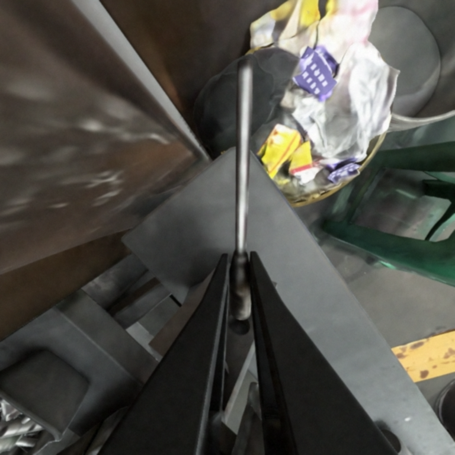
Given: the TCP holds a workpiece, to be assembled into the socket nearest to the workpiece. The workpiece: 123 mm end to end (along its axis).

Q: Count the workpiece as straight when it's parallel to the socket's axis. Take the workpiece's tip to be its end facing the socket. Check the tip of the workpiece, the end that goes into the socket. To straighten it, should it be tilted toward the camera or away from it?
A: Away from it

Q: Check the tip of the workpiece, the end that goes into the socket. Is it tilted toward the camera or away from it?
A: Toward the camera

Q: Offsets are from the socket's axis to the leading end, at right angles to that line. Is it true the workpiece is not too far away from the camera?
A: No

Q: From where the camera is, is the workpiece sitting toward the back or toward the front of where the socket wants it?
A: back

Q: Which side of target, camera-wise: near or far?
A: Far.
